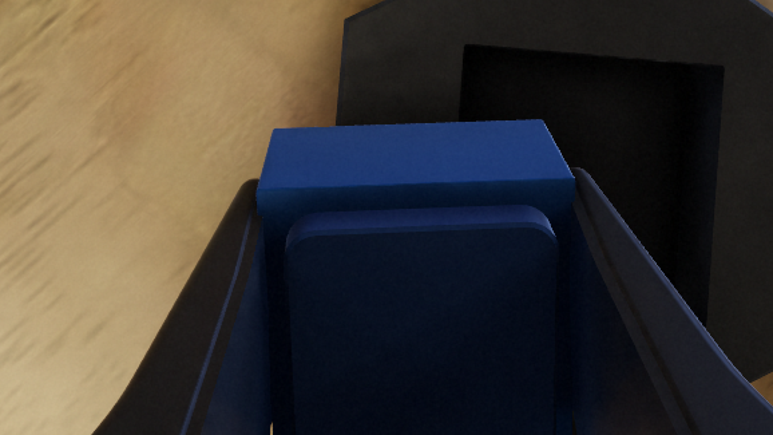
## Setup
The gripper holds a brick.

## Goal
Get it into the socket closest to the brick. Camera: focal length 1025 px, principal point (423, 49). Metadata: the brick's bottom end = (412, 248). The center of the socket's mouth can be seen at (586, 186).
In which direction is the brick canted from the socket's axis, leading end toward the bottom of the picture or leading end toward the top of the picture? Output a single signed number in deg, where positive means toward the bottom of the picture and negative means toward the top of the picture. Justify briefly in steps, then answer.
Leading end at (412, 248)
20 mm back along its center line: (422, 332)
If it were straight, that would be at (423, 285)
The difference has a component of 48.4 px toward the bottom of the picture
At about 9.77 px/mm, that's 48.4 / 9.77 = 5.0 mm
Its back end leans asin(5.0 / 20) = 14° that way, so its leading end points toward the top of the picture
Answer: -14
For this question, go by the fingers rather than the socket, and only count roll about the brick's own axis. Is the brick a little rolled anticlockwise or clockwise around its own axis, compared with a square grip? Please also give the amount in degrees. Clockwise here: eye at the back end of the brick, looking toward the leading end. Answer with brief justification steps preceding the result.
Across its leading end, its midline runs from (279, 253) to (543, 243)
Square in the fingers, that would run from (279, 254) to (543, 242)
So it's rolled about 0°
Answer: 0°
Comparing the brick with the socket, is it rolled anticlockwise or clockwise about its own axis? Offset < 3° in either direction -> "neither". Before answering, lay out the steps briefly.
Across its leading end, its midline runs from (279, 253) to (543, 243)
Matched to the socket, that would run from (279, 239) to (542, 256)
So it's rolled about 7° anticlockwise
Answer: anticlockwise
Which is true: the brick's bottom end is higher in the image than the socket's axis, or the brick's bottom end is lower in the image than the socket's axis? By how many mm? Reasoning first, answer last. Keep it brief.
Leading end at (412, 248), socket at (586, 186)
Gap along the axis ≈ 13.7 mm
Pushed straight in, it lands at (406, 229)
Its miss has a component of 40.2 px toward the bottom of the picture
Scale that way ≈ 7.37 px/mm
Offset = 40.2 / 7.37 = 5.5 mm
Answer: 5.5 mm lower
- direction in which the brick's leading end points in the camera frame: [-0.06, -0.24, 0.97]
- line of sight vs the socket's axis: 15°
